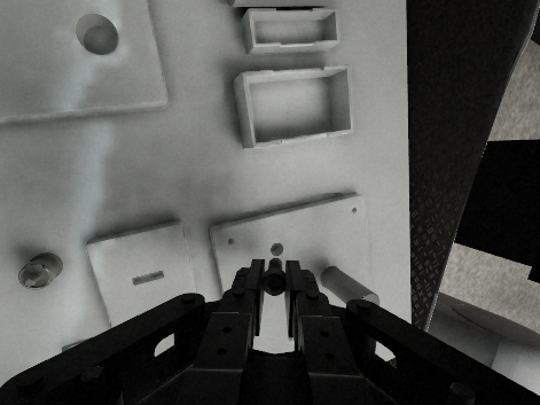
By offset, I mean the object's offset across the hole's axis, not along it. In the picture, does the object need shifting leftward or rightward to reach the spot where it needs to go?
It needs shifting rightward.
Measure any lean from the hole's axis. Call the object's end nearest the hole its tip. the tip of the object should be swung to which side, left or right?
left
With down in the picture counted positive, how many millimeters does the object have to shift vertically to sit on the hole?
-4 mm
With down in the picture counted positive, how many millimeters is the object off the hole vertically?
4 mm
